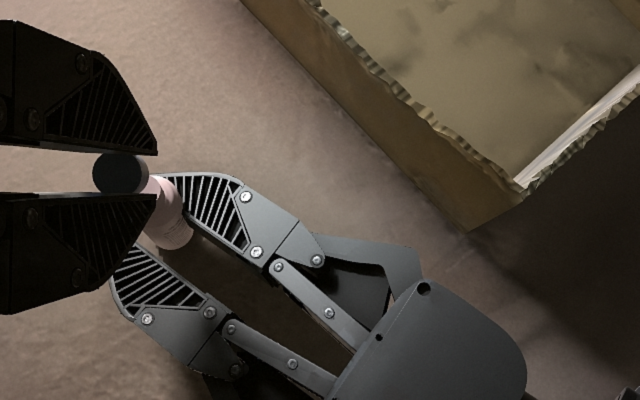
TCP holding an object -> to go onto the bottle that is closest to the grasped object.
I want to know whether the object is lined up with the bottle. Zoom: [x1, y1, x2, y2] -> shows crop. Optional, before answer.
[90, 140, 190, 240]
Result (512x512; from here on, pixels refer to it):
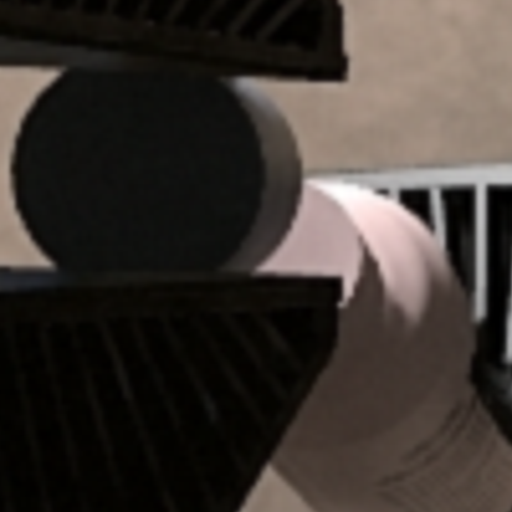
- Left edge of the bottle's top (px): (193, 256)
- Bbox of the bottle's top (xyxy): [195, 179, 361, 337]
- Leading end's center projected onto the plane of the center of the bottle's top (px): (231, 233)
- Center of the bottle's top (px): (278, 258)
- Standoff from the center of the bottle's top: 14.1 mm
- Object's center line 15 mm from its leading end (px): (133, 172)
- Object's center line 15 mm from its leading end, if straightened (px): (136, 110)
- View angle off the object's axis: 12°
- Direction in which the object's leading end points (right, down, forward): [-0.09, -0.02, 1.00]
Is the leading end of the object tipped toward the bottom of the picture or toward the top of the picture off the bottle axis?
Up
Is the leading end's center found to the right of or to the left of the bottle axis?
Left
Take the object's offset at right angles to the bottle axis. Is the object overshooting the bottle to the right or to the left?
left
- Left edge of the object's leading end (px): (69, 174)
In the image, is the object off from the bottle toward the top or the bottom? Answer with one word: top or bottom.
top
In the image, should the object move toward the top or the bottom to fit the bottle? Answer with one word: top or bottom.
bottom
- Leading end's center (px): (188, 177)
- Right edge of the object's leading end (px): (306, 180)
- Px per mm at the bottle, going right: 14.5
